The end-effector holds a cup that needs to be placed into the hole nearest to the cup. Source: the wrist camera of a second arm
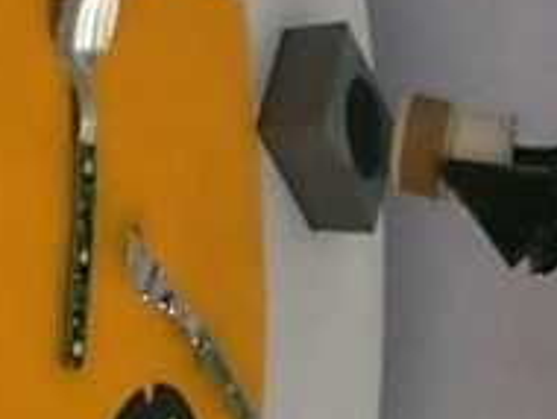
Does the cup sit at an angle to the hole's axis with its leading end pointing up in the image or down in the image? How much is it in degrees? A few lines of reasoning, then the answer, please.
Leading end at (397, 138)
50 mm back along its center line: (463, 157)
If it were straight, that would be at (461, 137)
The difference has a component of 20.1 px down in the image
At about 1.53 px/mm, that's 20.1 / 1.53 = 13.1 mm
Its back end leans asin(13.1 / 50) = 15° that way, so its leading end points up in the image
Final answer: Up, 15 degrees

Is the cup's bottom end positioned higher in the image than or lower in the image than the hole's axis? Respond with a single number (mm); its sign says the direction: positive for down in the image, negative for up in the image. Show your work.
Leading end at (397, 138), hole at (364, 127)
Gap along the axis ≈ 23.4 mm
Pushed straight in, it lands at (369, 138)
Its miss has a component of 11.1 px down in the image
Scale that way ≈ 1.46 px/mm
Offset = 11.1 / 1.46 = 7.6 mm
Final answer: +7.6

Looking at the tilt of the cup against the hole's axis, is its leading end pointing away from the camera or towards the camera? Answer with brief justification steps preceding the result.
If it were straight, the cup would be seen about 70° from end-on
It's seen about 82° from end-on
Its back end leans 82 - 70 = 12° away from the camera, so its leading end points towards the camera
Final answer: Towards

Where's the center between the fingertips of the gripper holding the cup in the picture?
(455, 145)
